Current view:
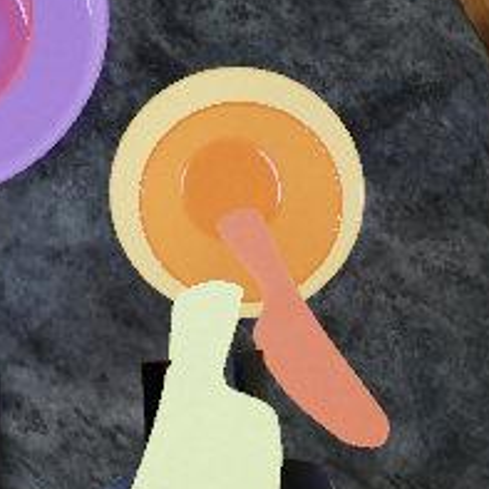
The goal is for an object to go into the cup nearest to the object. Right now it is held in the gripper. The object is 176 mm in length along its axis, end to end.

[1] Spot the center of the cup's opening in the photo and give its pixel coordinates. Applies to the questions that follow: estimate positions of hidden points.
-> [241, 204]

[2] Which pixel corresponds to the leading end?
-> [211, 285]

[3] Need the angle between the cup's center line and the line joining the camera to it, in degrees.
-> 6

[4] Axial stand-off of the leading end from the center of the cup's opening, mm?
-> Can't tell exactly from nearly end-on: probably 0 to 15 mm. A look from the side would settle it.

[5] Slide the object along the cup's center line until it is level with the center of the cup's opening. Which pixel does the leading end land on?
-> [210, 278]

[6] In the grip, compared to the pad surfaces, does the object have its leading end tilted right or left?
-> Right

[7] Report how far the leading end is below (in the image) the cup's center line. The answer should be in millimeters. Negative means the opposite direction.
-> 28.4

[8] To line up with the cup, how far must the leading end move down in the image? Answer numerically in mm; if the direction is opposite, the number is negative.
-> -28.4

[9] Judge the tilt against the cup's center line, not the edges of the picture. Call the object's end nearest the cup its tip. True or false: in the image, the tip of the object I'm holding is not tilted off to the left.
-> True

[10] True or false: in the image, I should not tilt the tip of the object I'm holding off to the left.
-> False

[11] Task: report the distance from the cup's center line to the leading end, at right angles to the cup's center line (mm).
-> 30.4
